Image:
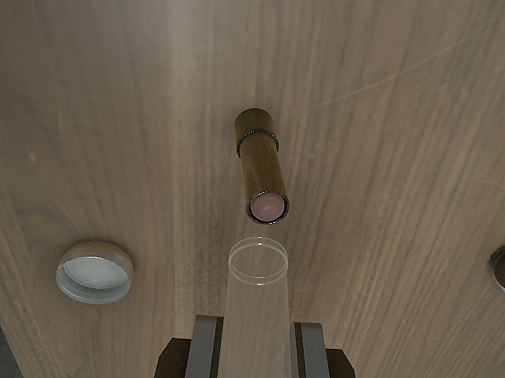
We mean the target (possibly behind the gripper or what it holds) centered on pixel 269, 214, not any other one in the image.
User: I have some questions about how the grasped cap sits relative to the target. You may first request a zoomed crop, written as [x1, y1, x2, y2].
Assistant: [160, 170, 360, 370]
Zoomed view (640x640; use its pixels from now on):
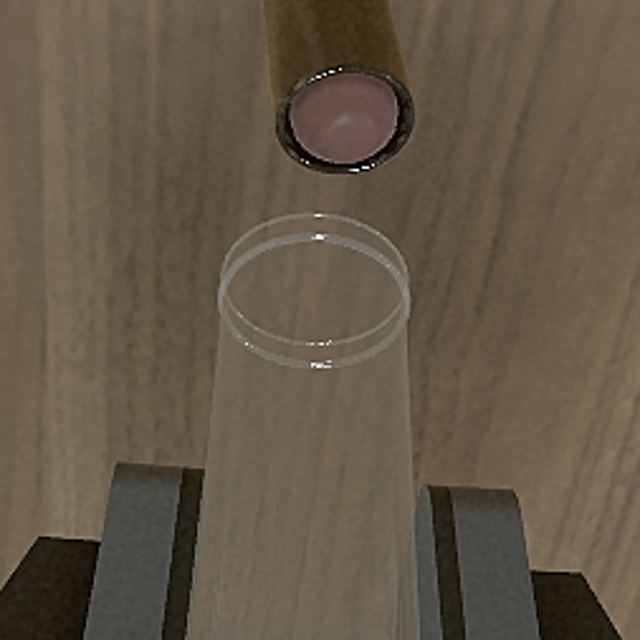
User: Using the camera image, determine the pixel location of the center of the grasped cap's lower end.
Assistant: x=314, y=280
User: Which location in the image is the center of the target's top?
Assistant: x=348, y=142
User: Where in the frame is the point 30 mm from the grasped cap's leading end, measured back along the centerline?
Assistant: x=306, y=558
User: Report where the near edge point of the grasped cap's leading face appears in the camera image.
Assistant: x=303, y=212
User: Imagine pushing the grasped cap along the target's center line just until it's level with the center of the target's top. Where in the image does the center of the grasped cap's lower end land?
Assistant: x=301, y=174
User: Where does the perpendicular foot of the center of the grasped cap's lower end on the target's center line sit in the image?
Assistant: x=367, y=247
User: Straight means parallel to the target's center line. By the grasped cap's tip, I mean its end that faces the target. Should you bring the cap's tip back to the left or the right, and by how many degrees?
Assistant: The left, 6°
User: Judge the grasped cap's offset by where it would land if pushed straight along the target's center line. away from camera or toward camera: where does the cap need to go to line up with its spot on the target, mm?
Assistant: toward camera, 3.5 mm
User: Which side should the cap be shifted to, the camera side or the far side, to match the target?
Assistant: The camera side, 3.5 mm.
